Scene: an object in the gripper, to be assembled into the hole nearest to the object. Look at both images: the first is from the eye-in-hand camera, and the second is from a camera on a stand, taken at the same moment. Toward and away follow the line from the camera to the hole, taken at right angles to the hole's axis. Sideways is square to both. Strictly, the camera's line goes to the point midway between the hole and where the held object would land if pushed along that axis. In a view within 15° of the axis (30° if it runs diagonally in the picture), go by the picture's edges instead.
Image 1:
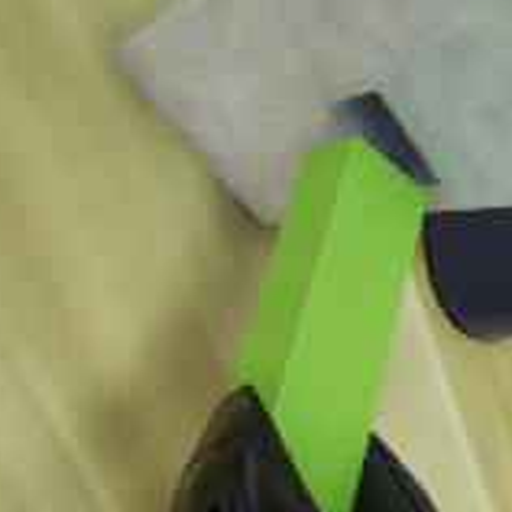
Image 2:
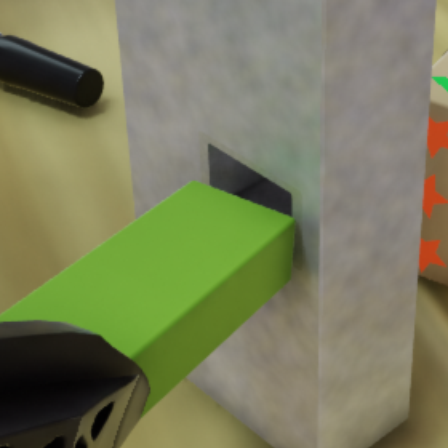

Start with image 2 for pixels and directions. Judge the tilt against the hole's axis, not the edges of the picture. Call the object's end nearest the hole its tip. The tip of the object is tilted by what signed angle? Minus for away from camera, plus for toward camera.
-15.3°

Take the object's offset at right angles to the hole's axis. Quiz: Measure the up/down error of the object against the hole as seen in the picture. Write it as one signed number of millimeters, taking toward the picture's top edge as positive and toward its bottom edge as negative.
-4 mm

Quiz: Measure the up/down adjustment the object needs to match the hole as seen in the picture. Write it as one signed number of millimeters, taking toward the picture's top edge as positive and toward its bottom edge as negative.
+4 mm

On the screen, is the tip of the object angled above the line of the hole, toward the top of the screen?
Yes

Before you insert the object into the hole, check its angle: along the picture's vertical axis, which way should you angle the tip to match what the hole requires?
Down

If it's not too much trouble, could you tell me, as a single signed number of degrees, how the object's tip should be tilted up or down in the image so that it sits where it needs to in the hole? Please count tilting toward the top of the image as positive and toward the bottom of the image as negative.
-7.7°
